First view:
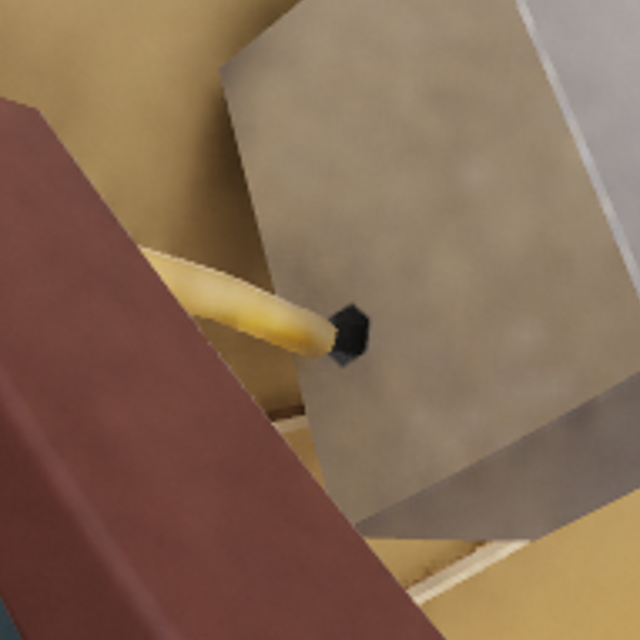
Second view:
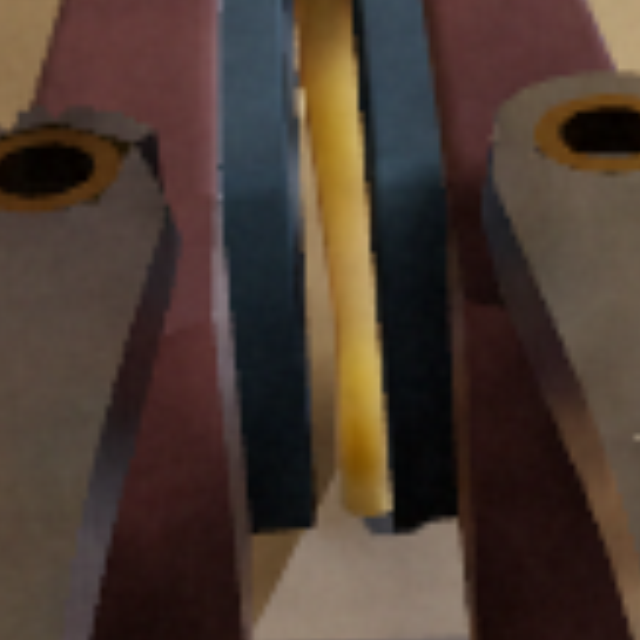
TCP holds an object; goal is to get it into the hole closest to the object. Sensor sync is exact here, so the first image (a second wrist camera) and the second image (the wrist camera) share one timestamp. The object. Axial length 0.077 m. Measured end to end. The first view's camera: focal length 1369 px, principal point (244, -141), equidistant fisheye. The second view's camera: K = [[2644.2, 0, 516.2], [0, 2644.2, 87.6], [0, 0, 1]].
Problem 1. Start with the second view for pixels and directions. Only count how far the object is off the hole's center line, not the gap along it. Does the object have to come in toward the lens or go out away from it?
in

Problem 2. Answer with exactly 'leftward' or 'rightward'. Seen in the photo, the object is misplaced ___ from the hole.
leftward

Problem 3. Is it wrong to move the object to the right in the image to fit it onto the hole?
No

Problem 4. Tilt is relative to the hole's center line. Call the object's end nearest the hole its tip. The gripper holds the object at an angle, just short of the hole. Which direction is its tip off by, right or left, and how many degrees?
Left, 8 degrees
